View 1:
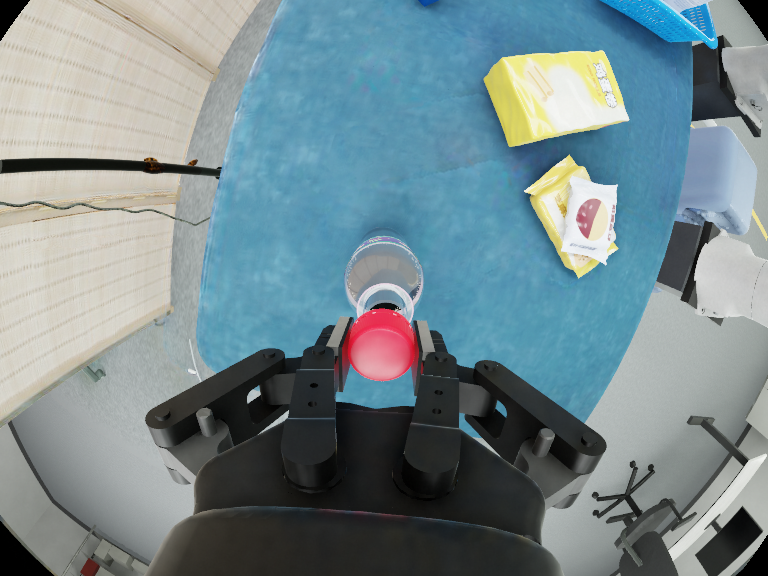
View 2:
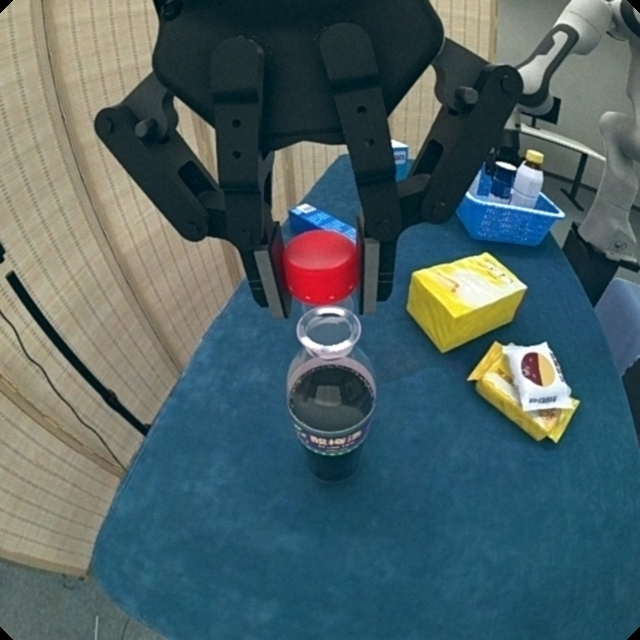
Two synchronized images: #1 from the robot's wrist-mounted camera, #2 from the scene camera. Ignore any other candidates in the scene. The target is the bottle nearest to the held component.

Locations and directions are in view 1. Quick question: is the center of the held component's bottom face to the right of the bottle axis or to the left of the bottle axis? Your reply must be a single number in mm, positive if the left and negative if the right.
2.0

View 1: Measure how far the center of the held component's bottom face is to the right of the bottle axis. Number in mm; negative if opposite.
-2.0

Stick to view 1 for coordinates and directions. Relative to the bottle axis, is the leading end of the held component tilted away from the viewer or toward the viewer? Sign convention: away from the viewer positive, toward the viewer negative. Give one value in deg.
-4

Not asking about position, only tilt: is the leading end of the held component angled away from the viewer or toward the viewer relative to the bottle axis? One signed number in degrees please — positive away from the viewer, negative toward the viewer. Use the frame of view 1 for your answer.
-4

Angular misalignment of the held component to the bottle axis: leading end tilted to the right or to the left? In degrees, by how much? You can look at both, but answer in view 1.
2 degrees right
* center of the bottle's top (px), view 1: [385, 321]
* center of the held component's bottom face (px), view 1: [382, 337]
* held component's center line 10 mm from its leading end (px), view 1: [381, 348]
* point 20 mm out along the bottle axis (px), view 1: [386, 337]
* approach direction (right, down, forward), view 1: [-0.01, -0.28, 0.96]
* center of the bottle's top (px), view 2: [327, 304]
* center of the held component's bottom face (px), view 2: [322, 279]
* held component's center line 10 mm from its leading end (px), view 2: [320, 261]
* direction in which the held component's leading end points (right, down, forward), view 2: [0.07, 0.64, 0.77]
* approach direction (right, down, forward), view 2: [0.05, 0.69, 0.72]
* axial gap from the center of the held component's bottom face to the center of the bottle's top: 16.4 mm
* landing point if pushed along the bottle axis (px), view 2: [323, 306]
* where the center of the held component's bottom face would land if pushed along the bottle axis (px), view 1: [382, 324]
